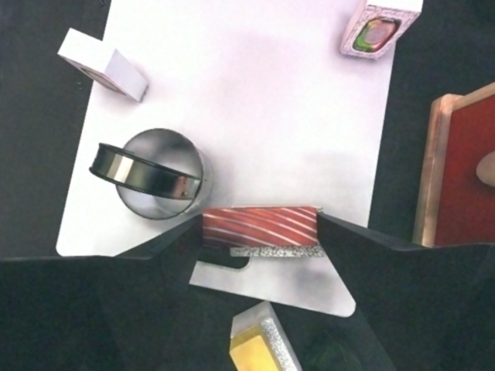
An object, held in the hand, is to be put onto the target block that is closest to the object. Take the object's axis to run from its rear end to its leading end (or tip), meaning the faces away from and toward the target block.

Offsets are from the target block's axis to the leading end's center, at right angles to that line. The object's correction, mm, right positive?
13 mm
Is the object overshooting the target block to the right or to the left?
left
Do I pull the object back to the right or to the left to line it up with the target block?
right
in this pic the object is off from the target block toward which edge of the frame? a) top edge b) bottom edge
a
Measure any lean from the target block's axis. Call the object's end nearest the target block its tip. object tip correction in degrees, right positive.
4
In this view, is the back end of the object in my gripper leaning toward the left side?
No
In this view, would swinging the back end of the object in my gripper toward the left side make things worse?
No
